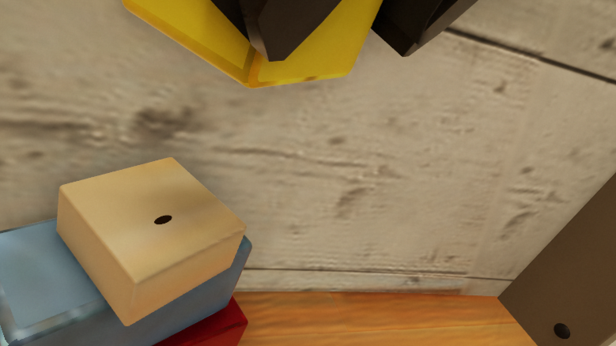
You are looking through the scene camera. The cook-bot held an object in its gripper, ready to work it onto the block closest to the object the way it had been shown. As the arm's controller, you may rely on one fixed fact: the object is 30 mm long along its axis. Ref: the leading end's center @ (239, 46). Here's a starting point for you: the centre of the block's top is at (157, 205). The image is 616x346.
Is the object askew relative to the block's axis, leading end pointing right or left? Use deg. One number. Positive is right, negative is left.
-0.1

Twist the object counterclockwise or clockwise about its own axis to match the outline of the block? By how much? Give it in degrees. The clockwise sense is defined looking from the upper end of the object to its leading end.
0.8° clockwise

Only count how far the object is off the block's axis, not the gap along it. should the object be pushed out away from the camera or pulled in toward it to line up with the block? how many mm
pushed out away from the camera, 2 mm

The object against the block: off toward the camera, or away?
toward the camera

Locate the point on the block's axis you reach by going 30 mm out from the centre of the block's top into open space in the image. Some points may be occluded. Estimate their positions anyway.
(187, 81)

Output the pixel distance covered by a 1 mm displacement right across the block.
4.7

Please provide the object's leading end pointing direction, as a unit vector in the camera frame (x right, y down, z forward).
[-0.30, 0.83, 0.48]

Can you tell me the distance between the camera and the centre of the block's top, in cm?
9.0 cm

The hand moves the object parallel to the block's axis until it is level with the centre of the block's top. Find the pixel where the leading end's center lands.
(187, 218)
